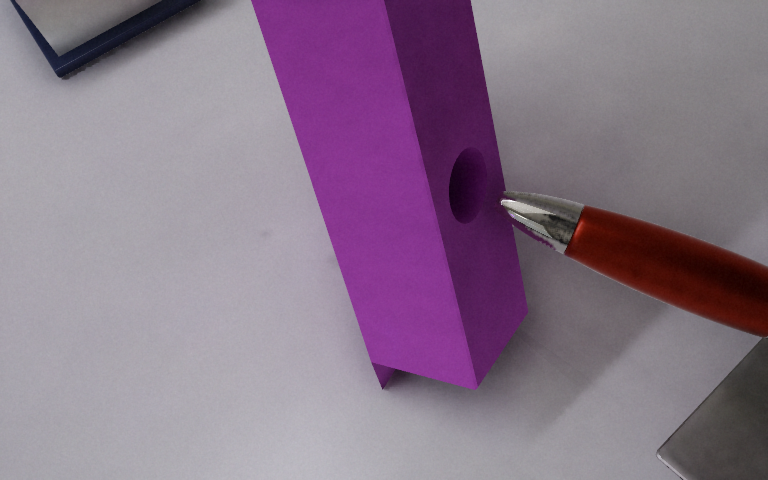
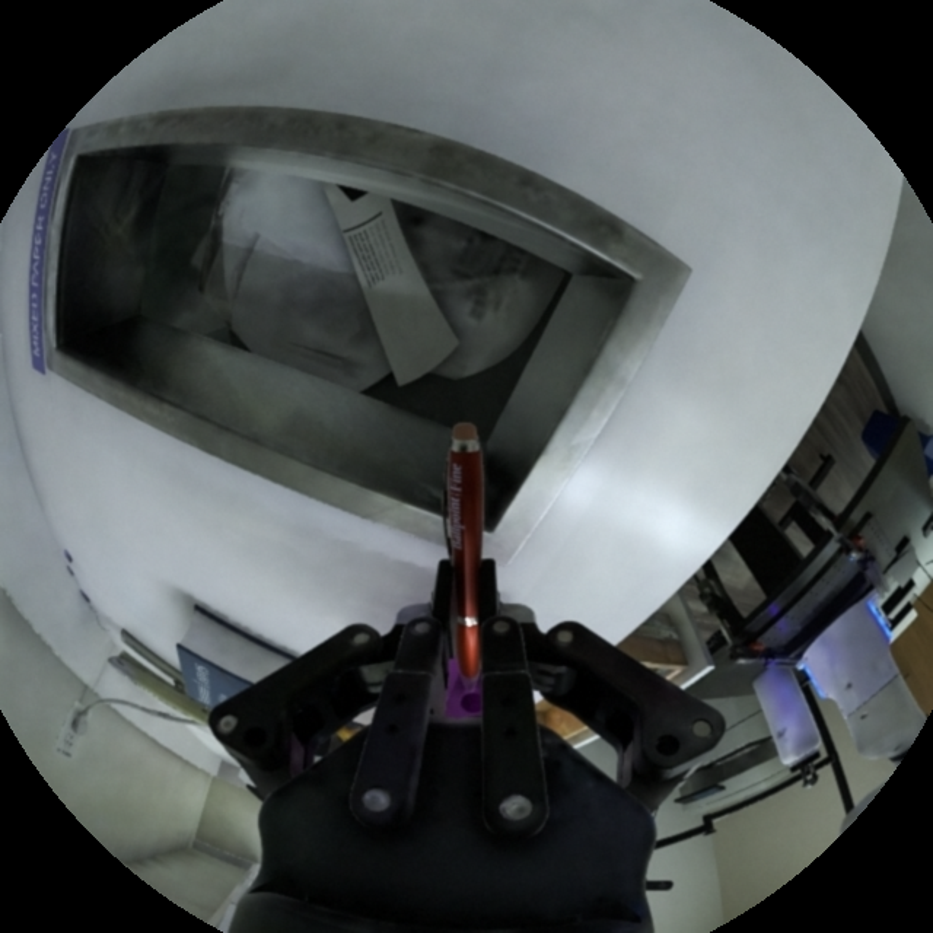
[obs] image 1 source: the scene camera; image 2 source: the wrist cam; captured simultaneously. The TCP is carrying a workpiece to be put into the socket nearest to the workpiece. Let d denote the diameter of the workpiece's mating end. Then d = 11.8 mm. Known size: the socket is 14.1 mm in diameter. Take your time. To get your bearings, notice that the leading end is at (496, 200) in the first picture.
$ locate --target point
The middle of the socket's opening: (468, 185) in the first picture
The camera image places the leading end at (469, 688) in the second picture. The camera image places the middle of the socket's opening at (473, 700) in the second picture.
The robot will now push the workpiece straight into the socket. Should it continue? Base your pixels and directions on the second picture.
No. Swing the workpiece's tail end 28° toward the bottom of the picture, pivoting on its leading end. Shift the workpiece 2 mm to the right and 6 mm toward the bottom of the picture. Then slide it straight in.

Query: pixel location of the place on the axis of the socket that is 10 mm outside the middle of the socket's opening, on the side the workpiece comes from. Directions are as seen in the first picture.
(518, 191)

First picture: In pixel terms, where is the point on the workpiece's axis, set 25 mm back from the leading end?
(624, 250)

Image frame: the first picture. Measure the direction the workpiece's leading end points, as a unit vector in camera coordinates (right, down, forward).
[-0.92, -0.37, 0.15]

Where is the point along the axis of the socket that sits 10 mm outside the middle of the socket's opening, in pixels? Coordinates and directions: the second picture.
(473, 698)

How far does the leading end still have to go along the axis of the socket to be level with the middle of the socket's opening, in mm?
3 mm

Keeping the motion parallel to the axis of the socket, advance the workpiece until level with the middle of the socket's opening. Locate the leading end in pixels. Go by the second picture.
(469, 688)

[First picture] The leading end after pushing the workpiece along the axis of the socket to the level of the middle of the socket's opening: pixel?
(483, 198)
